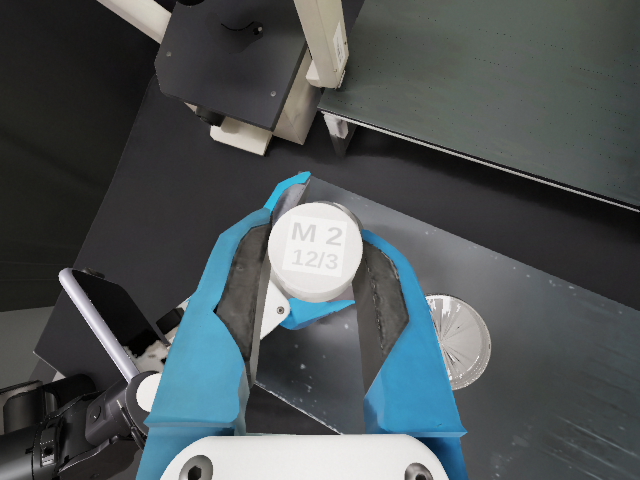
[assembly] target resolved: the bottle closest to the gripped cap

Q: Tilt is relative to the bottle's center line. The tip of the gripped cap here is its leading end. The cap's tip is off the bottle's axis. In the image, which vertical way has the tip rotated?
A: Down
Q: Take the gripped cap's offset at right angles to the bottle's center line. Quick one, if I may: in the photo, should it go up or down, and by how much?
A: Up, 21 mm
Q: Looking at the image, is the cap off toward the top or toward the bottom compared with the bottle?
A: It's off toward the bottom of the image.
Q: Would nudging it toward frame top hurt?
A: No
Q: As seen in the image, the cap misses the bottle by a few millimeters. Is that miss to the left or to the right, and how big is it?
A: To the right, 3 mm
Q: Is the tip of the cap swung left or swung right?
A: It's swung left.
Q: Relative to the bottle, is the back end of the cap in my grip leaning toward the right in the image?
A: Yes
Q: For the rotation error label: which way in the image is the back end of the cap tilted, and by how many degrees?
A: Right, 10°
